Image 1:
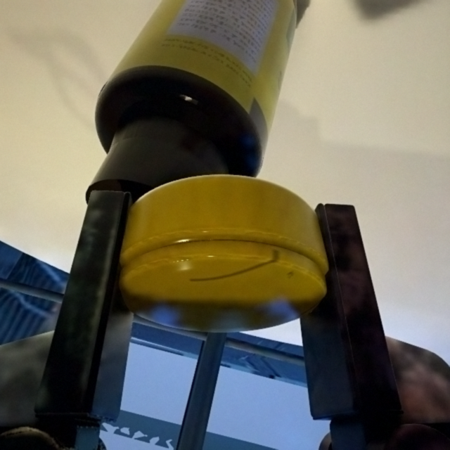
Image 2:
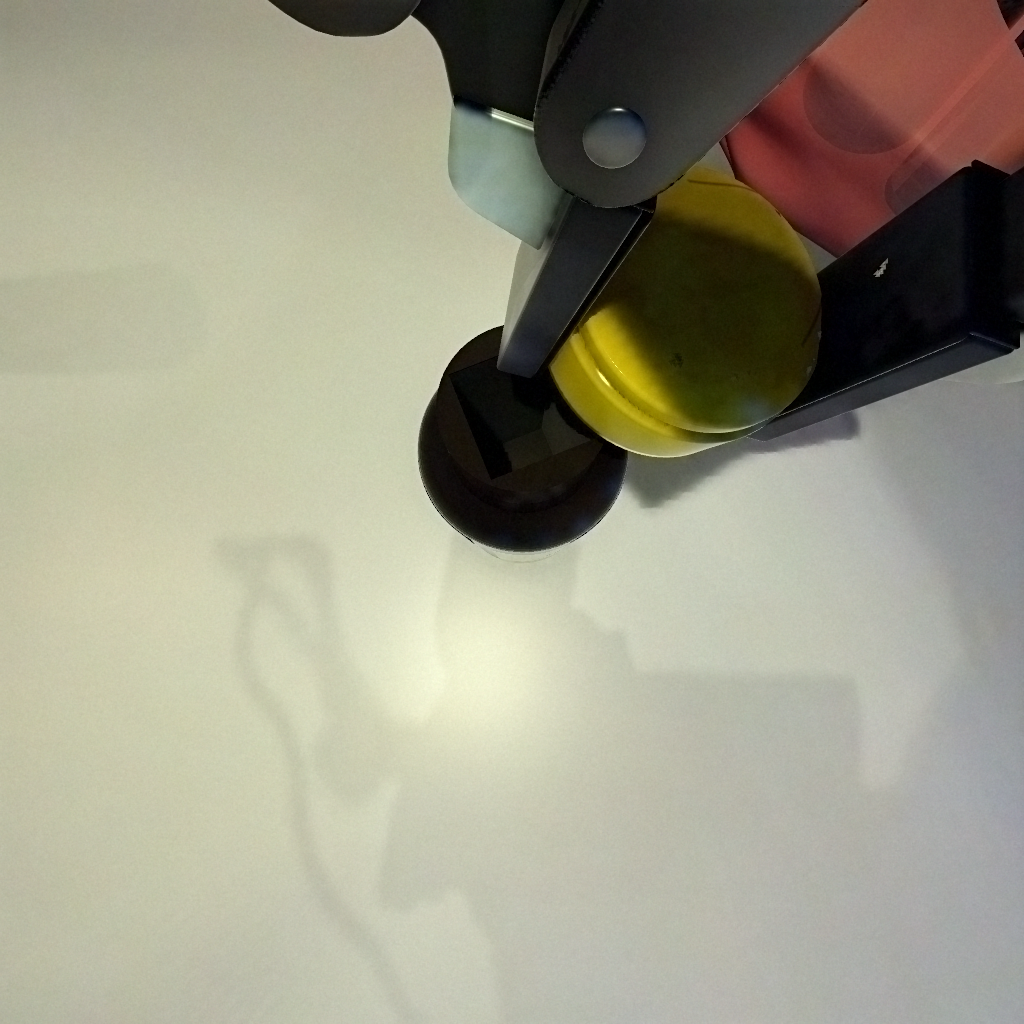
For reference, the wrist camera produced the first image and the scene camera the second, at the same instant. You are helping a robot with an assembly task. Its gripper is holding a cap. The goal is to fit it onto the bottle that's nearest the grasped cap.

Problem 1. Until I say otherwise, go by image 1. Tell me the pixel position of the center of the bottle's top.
[146, 221]
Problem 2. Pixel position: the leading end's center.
[221, 236]
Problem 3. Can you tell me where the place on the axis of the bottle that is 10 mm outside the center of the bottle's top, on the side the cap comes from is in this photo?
[132, 255]
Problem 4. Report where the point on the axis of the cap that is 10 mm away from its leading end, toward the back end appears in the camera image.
[221, 280]
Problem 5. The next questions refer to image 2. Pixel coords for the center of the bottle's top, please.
[524, 404]
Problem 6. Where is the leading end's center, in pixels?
[654, 341]
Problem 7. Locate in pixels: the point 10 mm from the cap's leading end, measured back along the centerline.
[690, 308]
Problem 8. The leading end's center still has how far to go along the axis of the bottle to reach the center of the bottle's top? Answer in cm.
0.6 cm
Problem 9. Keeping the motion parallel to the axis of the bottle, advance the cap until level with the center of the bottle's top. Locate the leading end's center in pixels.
[645, 357]
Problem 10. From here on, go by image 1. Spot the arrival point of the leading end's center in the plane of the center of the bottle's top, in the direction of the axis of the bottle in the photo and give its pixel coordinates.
[228, 214]
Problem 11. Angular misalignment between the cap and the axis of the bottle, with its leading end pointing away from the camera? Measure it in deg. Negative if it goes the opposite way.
4
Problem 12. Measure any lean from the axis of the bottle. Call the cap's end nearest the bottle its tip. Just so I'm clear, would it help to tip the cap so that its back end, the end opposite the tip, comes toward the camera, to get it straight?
No
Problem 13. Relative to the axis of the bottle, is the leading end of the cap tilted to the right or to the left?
Left
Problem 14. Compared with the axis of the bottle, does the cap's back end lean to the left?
No
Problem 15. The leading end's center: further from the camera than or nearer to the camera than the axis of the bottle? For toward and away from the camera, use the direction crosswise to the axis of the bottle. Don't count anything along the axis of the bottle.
Nearer
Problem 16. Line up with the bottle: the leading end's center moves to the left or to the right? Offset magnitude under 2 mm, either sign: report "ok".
Left
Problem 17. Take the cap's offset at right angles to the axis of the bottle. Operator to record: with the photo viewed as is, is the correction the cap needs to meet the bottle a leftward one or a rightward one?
Leftward
